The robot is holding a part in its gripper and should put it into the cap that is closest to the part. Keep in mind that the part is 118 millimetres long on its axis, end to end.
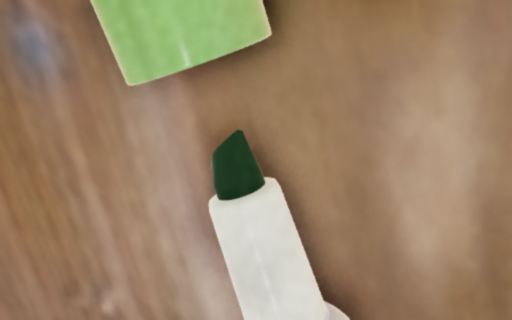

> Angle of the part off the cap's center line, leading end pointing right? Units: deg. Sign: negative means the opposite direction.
1
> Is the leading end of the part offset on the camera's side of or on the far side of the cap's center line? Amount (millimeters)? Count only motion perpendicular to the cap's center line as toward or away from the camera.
Hard to tell from this view: somewhere between 5 mm to the camera's side and 5 mm to the far side. A closer look or another angle would help.
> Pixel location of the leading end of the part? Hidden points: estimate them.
(228, 131)
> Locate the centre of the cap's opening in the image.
(200, 59)
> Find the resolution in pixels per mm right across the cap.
9.8
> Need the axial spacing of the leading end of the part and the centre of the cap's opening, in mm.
8
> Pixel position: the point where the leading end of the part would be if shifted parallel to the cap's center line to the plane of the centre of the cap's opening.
(202, 60)
